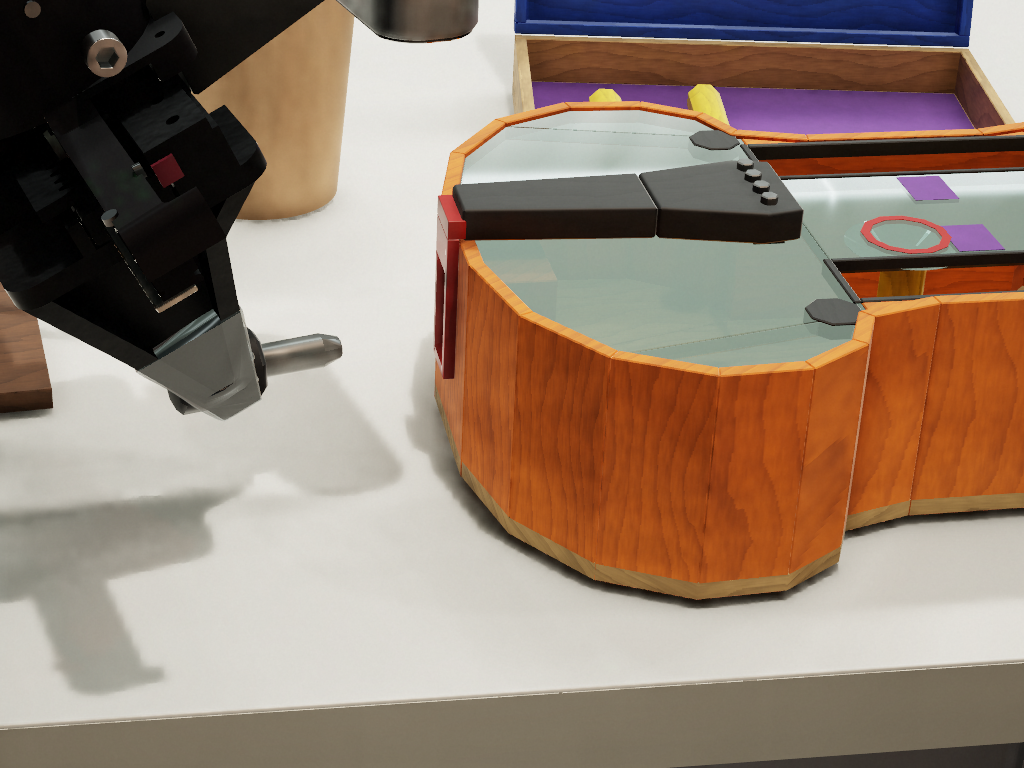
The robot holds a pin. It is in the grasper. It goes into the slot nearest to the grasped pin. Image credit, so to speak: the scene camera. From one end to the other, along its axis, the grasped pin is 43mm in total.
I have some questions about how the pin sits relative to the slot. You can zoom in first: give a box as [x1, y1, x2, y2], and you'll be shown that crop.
[240, 210, 550, 520]
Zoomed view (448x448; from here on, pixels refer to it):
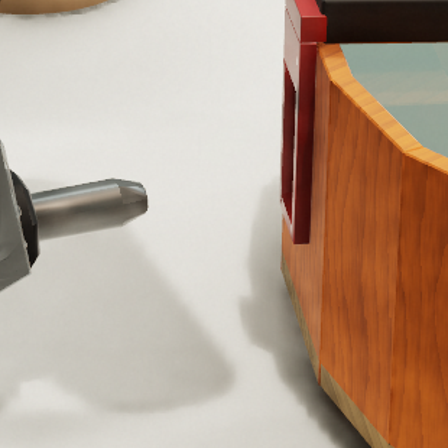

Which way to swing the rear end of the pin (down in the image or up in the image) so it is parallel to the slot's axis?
Up

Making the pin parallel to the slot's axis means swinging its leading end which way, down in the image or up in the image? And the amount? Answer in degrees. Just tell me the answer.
Down, 7°

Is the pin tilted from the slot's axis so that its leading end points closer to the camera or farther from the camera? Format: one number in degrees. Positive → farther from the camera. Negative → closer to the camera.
10

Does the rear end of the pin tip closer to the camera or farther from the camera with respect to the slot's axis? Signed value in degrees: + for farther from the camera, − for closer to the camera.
-10

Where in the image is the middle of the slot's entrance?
(289,143)

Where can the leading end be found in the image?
(143,197)

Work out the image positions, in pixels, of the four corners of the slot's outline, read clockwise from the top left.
(285,66), (295,92), (292,219), (282,192)

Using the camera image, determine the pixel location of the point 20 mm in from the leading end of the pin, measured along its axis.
(32,219)

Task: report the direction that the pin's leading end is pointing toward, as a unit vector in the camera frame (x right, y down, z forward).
[0.92, -0.19, 0.35]

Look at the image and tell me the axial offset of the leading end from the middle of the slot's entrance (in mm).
25.7 mm

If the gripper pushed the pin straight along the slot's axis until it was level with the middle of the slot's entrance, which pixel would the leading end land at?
(291,189)

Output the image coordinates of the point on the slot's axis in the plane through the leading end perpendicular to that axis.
(141,151)

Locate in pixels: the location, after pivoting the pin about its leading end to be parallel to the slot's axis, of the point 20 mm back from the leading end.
(27,204)
